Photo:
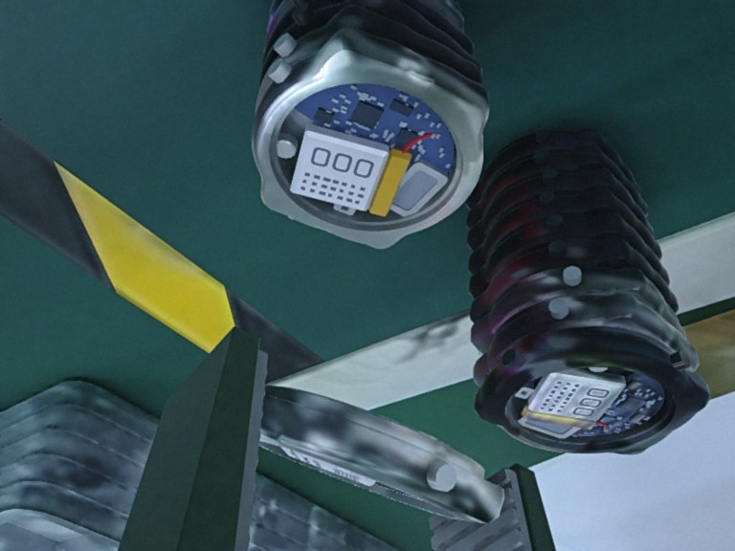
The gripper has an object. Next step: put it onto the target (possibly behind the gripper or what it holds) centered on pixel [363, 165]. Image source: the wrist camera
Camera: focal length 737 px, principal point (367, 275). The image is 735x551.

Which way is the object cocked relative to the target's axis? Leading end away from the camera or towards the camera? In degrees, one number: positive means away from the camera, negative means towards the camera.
-21
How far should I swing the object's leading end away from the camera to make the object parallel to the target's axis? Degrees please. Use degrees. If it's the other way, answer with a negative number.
21
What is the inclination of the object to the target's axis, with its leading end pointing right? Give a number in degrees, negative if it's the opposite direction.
13
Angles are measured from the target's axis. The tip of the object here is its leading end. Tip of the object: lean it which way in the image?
Left
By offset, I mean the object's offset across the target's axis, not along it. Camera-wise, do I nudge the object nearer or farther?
nearer
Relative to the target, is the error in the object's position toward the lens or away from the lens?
Away from the lens
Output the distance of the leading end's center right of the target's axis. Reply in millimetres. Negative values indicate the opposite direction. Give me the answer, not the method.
7
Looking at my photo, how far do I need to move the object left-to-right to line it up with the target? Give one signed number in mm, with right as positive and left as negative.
-7 mm
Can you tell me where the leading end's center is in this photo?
(371, 427)
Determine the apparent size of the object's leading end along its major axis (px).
241
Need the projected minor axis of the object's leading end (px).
30
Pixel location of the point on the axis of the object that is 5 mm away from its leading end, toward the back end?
(361, 454)
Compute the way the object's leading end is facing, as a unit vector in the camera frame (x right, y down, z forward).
[0.34, -0.89, 0.30]
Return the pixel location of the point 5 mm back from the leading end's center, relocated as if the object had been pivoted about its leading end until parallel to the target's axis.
(368, 453)
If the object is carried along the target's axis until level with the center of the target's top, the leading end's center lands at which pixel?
(389, 248)
